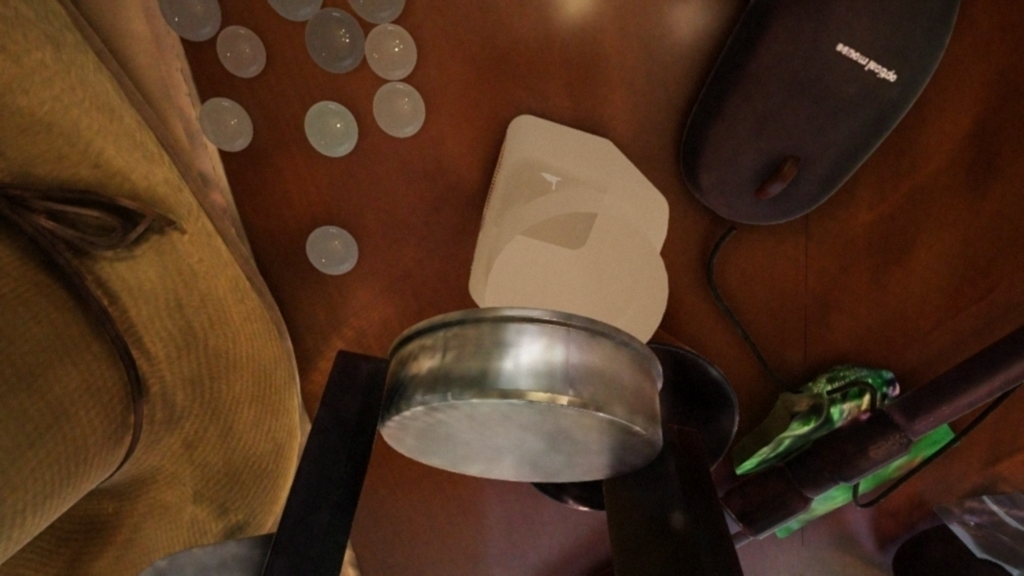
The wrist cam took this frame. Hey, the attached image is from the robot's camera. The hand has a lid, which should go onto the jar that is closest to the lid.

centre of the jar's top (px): x=575, y=300
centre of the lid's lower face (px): x=522, y=375
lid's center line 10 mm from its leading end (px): x=518, y=436
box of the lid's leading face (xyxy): [389, 305, 661, 420]
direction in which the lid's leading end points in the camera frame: [0.08, -0.84, 0.54]
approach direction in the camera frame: [0.01, -0.45, 0.90]
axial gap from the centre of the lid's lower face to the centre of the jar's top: 25 mm
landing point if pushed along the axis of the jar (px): x=521, y=302
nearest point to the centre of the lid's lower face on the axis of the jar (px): x=591, y=373

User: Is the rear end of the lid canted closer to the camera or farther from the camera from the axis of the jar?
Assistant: farther

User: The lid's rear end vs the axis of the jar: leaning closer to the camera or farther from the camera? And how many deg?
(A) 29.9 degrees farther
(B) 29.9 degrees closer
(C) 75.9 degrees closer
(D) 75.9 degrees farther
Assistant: A

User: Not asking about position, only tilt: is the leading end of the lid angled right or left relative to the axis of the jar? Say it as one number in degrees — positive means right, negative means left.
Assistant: 7.6

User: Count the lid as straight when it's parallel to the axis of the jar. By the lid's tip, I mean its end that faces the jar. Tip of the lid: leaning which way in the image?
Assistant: Right
